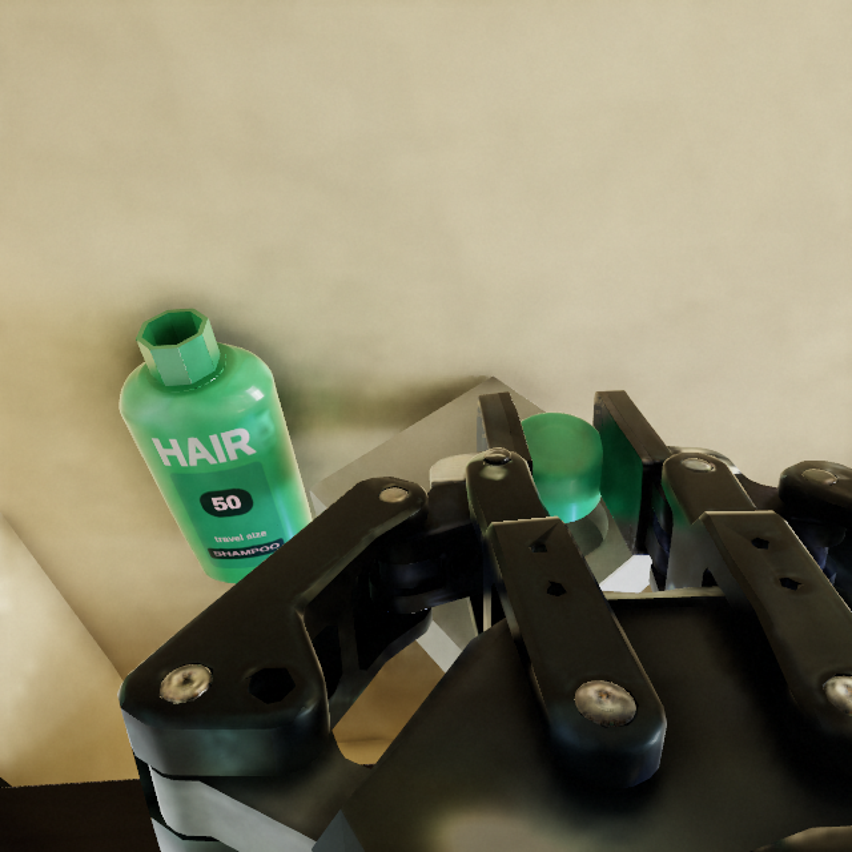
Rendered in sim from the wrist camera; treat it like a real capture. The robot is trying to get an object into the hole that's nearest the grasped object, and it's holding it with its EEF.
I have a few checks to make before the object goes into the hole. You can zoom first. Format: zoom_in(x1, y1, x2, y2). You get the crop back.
zoom_in(460, 420, 660, 620)
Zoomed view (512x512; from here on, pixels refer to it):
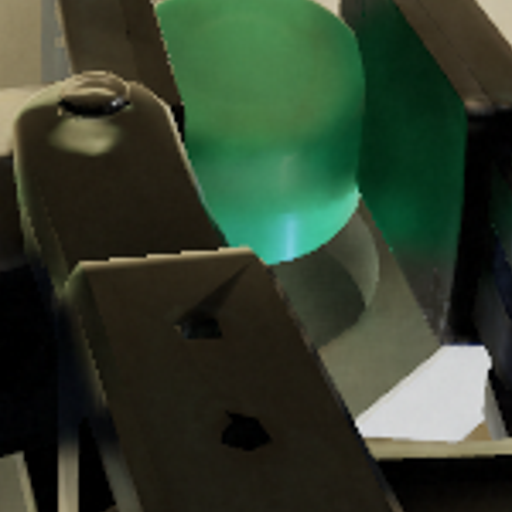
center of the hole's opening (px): [248, 256]
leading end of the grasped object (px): [233, 172]
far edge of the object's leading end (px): [241, 85]
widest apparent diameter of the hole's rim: 258 px
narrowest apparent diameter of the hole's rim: 197 px
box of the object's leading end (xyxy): [109, 86, 361, 267]
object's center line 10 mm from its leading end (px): [239, 99]
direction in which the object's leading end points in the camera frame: [0.07, 0.73, 0.68]
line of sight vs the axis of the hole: 38.6°
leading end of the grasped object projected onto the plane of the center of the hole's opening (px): [230, 219]
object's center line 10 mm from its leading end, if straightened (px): [239, 100]
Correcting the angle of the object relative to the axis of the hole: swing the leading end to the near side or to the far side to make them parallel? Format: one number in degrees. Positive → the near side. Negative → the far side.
-0.9
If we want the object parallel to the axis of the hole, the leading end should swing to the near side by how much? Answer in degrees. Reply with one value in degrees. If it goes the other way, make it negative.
-0.9
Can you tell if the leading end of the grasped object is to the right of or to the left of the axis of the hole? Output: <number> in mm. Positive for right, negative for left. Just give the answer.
-1.9
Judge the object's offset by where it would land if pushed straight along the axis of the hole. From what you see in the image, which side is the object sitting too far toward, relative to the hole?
The left
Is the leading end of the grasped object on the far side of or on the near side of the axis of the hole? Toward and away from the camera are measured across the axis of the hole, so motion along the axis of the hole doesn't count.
far side
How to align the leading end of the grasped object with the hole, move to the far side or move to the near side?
near side
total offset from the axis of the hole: 4.7 mm
